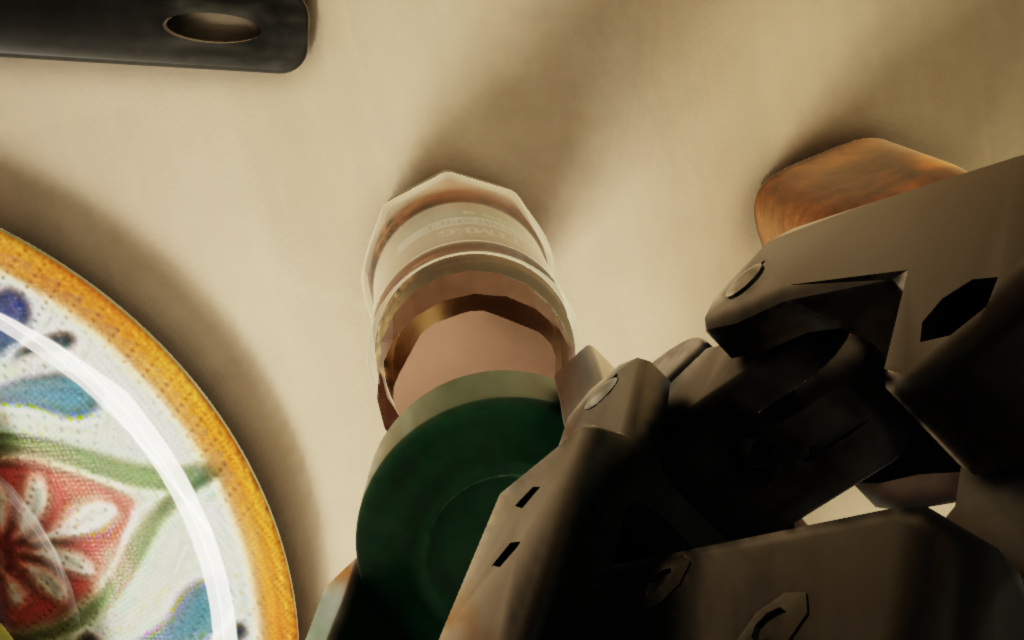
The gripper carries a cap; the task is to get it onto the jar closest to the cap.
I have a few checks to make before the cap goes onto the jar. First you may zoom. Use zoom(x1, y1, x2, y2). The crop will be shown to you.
zoom(220, 60, 800, 640)
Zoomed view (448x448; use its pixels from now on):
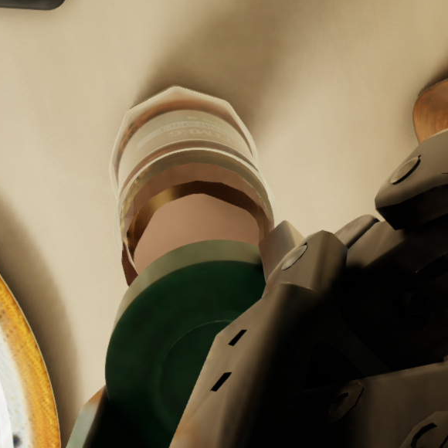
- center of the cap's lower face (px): (217, 339)
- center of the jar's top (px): (199, 258)
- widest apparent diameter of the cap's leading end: 209 px
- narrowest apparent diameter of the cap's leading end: 194 px
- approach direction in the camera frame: [-0.09, -0.28, 0.96]
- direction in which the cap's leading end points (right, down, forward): [-0.06, -0.24, 0.97]

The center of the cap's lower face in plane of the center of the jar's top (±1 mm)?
no
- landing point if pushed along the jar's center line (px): (206, 278)

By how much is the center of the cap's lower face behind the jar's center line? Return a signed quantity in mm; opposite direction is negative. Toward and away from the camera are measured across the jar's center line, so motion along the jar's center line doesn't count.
5.1

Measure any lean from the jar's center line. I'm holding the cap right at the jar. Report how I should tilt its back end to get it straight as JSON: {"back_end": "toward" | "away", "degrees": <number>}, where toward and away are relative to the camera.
{"back_end": "away", "degrees": 2}

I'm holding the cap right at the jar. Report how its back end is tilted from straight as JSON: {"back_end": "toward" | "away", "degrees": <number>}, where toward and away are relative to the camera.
{"back_end": "toward", "degrees": 2}
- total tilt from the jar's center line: 3°
